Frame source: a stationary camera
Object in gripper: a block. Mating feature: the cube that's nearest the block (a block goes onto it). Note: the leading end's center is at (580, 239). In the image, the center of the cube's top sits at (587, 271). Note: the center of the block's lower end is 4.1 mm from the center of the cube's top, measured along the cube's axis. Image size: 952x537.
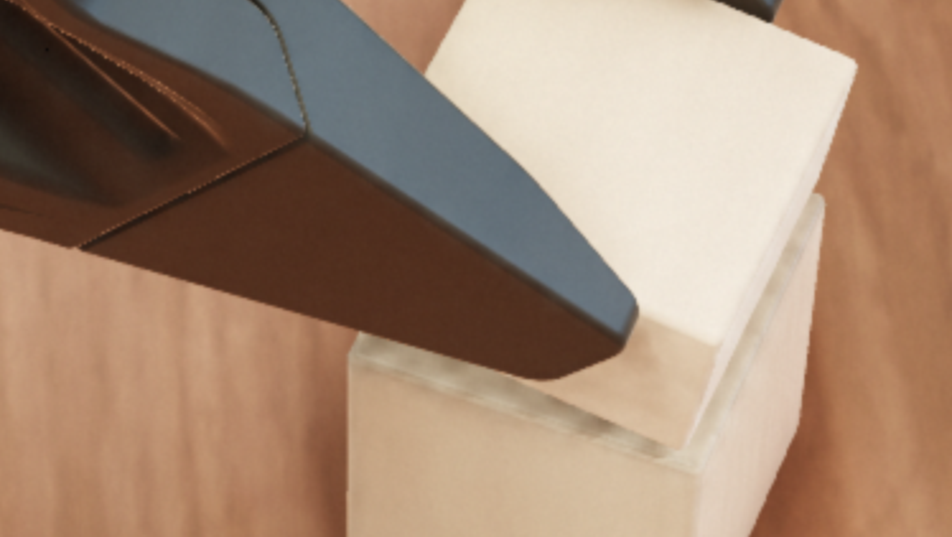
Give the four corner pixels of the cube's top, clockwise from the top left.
(478, 84), (830, 192), (702, 471), (337, 352)

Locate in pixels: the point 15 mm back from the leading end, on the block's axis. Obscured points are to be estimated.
(613, 123)

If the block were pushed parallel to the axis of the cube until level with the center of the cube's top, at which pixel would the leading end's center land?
(579, 272)

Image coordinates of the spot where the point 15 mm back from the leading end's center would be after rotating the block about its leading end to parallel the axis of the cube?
(585, 111)

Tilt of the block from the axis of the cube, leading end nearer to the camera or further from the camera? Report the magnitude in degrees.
further, 4 degrees

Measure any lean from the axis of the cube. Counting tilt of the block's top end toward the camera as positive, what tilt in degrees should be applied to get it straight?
-4°

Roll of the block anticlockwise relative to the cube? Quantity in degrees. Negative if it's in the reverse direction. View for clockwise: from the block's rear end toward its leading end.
-1

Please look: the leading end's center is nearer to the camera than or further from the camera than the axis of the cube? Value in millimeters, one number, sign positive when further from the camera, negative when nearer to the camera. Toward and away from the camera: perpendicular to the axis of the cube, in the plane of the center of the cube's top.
0

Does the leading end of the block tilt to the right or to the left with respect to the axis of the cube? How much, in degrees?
left, 8 degrees

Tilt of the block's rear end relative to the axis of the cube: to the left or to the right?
right

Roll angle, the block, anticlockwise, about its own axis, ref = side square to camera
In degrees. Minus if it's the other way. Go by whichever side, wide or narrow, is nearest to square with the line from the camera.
-9

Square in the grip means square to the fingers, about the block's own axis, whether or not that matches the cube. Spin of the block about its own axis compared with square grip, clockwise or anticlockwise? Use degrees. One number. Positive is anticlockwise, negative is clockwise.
-2
